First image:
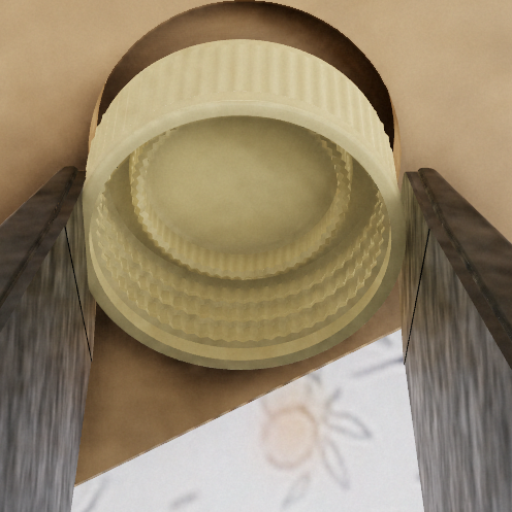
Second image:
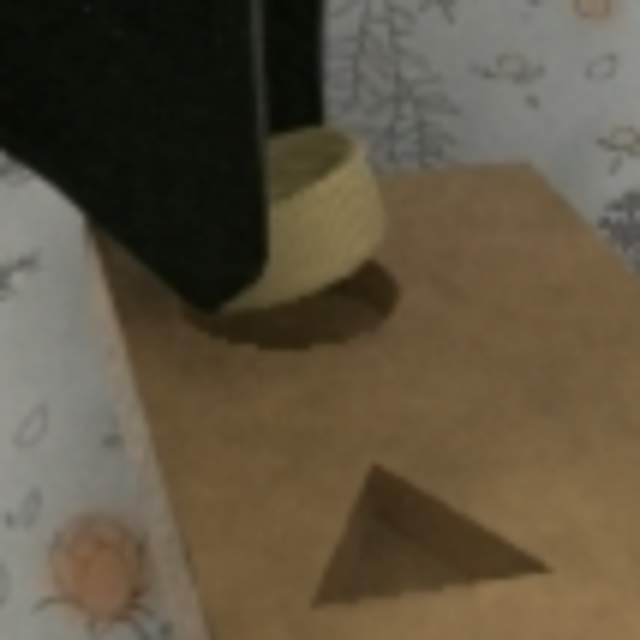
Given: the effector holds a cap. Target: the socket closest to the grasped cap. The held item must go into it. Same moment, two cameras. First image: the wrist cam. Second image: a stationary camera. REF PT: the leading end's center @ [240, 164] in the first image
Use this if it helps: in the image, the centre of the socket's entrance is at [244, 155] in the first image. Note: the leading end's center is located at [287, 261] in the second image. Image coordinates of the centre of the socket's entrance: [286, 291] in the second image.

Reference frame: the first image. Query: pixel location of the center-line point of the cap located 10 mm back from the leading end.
[240, 222]

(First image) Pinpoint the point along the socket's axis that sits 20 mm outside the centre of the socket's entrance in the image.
[242, 211]

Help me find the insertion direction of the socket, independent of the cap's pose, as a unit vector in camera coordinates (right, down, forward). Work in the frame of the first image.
[0.01, -0.24, 0.97]

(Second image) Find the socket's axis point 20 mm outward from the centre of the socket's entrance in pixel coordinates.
[281, 159]

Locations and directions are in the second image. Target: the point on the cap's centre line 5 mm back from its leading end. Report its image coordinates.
[275, 229]

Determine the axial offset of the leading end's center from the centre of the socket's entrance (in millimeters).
4.5 mm

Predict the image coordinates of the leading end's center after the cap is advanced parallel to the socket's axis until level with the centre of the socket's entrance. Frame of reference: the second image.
[288, 290]

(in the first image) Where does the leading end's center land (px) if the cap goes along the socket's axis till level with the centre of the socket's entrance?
[241, 152]

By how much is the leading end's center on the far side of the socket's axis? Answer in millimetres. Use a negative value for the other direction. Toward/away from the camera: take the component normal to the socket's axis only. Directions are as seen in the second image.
0.3

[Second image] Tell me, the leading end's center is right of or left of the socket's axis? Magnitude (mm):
Right, 0.3 mm

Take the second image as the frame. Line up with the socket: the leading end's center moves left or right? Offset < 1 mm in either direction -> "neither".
neither

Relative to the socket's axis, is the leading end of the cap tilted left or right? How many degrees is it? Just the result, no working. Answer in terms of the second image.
Right, 17 degrees

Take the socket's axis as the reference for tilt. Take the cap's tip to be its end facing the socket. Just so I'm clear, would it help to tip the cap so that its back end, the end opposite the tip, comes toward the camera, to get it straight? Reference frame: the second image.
Yes

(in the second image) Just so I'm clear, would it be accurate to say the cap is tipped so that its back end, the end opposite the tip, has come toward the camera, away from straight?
No
